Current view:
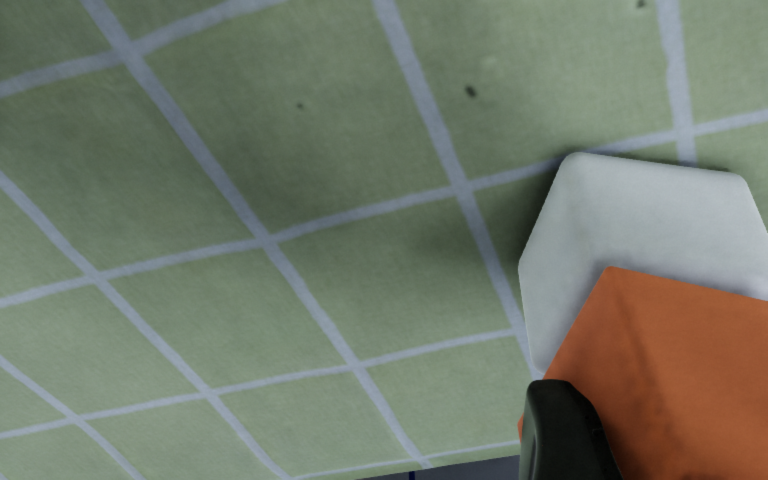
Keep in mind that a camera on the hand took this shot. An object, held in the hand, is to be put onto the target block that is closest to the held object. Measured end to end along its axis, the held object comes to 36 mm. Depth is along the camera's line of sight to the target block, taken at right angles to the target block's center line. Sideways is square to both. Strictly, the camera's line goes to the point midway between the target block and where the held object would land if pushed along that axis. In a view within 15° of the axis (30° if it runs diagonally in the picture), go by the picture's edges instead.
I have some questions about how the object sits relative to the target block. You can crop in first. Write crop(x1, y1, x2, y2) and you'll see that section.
crop(368, 80, 768, 480)
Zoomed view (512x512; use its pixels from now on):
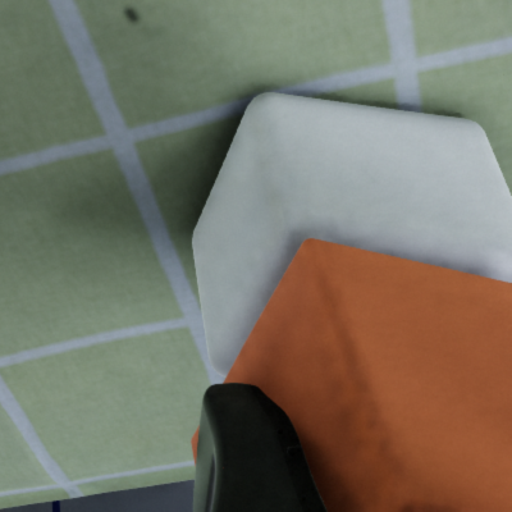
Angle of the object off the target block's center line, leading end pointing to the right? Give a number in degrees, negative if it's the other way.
-5
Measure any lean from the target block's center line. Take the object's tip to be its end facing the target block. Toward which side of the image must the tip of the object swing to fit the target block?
Right
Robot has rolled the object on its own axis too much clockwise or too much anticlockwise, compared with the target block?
clockwise
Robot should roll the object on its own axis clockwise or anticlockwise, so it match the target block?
anticlockwise
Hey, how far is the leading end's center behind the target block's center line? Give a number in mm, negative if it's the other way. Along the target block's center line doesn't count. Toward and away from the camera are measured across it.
-4.8
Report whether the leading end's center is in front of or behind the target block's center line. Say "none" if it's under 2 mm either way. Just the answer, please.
In front
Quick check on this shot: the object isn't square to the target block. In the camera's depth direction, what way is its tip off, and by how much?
Away from the camera, 9°
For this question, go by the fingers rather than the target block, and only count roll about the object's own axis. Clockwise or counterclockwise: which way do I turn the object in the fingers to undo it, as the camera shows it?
counterclockwise
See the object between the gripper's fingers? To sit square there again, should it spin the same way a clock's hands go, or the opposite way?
It should spin the opposite way to a clock's hands, by 16°.
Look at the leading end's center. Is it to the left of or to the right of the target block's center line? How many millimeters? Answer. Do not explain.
0.3 mm left
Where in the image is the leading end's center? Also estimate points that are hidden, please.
(374, 370)
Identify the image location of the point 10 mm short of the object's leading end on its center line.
(399, 435)
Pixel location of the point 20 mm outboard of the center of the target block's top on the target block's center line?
(402, 470)
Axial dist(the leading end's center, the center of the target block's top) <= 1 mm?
No
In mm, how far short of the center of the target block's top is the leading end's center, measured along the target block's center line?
9.1 mm
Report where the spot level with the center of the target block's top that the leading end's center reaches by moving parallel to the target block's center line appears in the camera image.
(359, 310)
